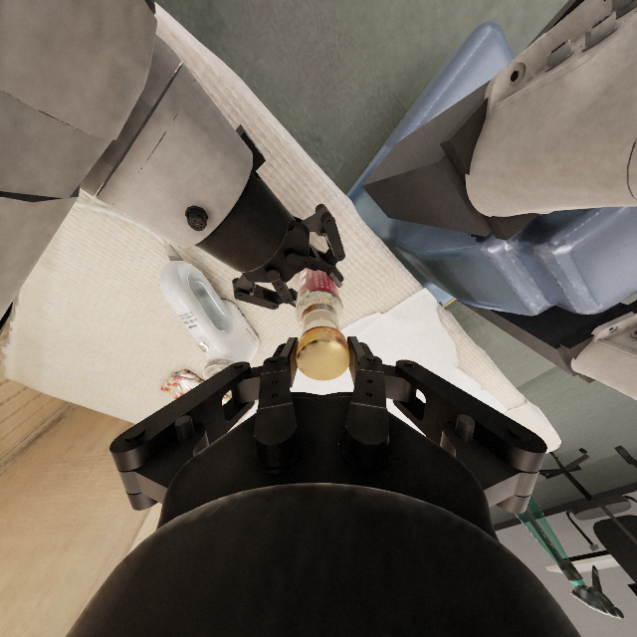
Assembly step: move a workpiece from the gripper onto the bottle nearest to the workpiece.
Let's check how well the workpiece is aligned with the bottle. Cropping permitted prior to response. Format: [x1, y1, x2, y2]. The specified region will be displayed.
[280, 300, 380, 400]
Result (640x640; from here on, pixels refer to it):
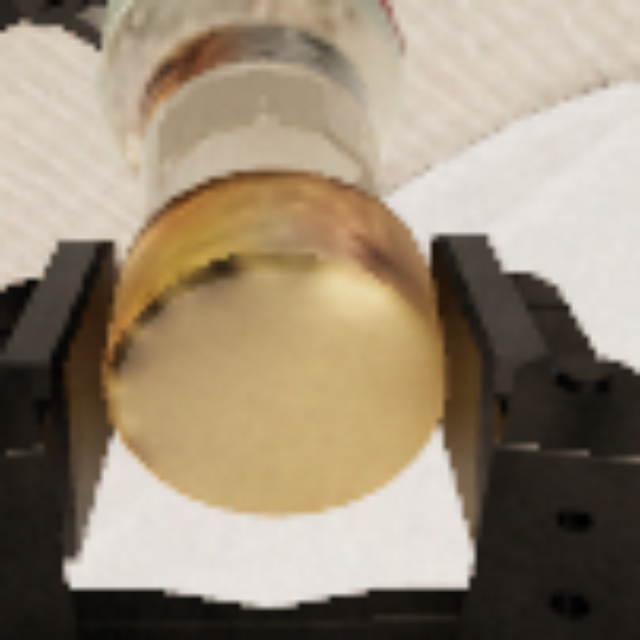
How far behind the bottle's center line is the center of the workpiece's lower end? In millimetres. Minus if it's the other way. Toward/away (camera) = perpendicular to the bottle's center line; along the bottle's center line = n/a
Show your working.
Leading end at [274, 301], bottle at [263, 217]
Gap along the axis ≈ 23.4 mm
Pushed straight on, it lands at [264, 198]
Its miss has a component of 18.5 px toward the viewer
Scale that way ≈ 5.64 px/mm
Offset = 18.5 / 5.64 = 3.3 mm
Answer: -3.3
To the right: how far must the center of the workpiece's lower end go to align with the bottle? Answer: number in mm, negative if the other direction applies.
-0.5
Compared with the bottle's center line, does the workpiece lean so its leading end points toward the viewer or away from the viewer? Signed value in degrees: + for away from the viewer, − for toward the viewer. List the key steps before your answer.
If it were straight, the workpiece would be seen about 39° from end-on
It's seen about 37° from end-on
Its tail end leans 39 - 37 = 2° toward the viewer, so its leading end points away from the viewer
Answer: 2
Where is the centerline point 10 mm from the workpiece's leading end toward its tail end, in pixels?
[274, 351]
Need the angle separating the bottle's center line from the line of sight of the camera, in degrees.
35°
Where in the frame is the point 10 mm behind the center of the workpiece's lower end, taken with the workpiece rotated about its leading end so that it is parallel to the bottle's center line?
[279, 353]
